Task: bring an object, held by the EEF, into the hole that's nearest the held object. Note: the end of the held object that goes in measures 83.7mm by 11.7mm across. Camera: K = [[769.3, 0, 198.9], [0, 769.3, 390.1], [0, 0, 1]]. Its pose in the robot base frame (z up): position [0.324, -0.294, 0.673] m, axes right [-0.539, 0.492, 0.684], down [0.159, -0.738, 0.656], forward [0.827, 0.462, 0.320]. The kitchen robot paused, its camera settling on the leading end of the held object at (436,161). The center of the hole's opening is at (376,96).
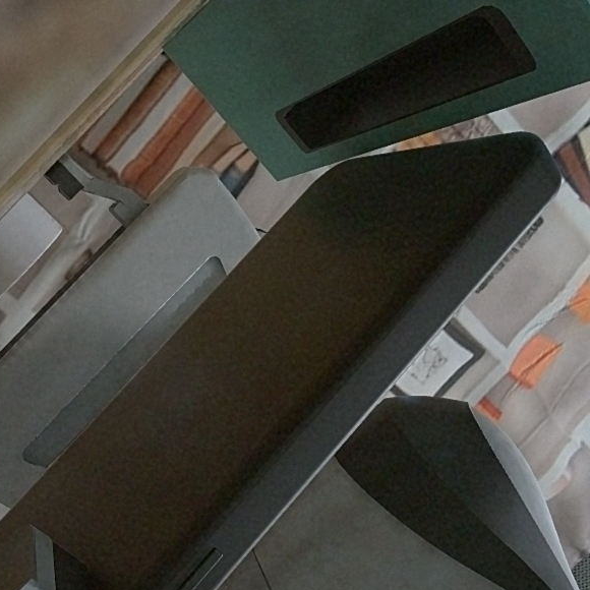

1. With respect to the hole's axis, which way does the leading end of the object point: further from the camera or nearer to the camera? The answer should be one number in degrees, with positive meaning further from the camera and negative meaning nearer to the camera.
-2

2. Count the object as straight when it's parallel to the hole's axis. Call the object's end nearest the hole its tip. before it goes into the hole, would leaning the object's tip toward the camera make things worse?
yes

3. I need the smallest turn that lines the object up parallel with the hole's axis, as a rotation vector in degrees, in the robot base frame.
[-1, 0, -2]

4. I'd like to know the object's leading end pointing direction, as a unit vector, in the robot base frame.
[-0.37, 0.93, 0.02]

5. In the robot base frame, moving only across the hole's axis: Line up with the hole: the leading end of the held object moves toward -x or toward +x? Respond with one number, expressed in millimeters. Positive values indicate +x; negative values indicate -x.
9.1

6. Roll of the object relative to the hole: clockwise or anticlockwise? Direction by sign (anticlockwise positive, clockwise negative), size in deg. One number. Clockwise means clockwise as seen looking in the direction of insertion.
-4

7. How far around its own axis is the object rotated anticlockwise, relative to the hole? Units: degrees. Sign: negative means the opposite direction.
-4

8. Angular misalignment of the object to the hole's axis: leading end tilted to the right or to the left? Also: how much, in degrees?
right, 2 degrees

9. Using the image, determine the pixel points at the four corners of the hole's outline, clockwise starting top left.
(279,112), (481,10), (522,71), (310,150)

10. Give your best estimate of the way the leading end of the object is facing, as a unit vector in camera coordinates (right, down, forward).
[0.67, -0.73, 0.13]

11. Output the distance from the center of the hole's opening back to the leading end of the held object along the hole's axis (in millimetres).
4.6 mm

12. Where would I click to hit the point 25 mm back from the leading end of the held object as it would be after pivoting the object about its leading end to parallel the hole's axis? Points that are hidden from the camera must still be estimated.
(374,234)

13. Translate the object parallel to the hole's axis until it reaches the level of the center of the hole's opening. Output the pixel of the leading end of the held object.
(447,148)

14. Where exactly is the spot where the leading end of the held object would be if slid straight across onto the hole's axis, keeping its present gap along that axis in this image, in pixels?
(365,108)
